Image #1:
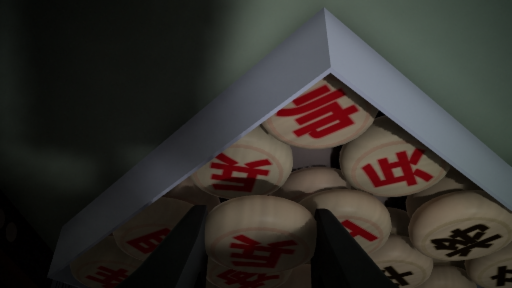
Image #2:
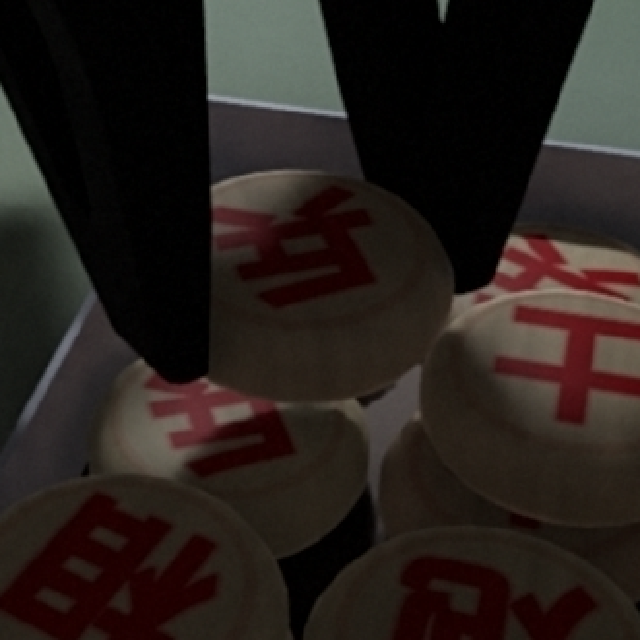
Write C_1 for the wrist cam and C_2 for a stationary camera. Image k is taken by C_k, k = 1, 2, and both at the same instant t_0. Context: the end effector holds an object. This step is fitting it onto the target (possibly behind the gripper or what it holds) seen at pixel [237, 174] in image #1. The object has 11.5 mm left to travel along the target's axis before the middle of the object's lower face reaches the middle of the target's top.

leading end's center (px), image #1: (260, 221)
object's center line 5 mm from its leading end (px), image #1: (260, 240)
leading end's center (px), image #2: (296, 316)
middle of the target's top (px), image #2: (227, 412)
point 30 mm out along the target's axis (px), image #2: (225, 143)
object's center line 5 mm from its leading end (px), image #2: (297, 272)
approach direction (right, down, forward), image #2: [0.04, 0.81, 0.59]
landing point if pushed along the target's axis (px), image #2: (293, 411)
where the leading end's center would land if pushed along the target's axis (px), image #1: (261, 180)

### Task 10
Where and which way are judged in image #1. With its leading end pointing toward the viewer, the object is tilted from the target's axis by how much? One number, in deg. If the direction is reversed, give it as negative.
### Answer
+1

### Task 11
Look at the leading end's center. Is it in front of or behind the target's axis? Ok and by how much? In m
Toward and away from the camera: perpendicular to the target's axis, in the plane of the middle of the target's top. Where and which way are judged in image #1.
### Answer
behind, 0.002 m

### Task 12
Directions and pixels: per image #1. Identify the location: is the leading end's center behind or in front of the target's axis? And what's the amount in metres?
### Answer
behind, 0.002 m

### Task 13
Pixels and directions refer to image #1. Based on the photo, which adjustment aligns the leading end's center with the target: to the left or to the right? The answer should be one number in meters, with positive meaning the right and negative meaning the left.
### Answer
-0.006

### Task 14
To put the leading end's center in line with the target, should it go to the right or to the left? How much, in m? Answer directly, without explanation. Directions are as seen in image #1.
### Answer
left, 0.006 m
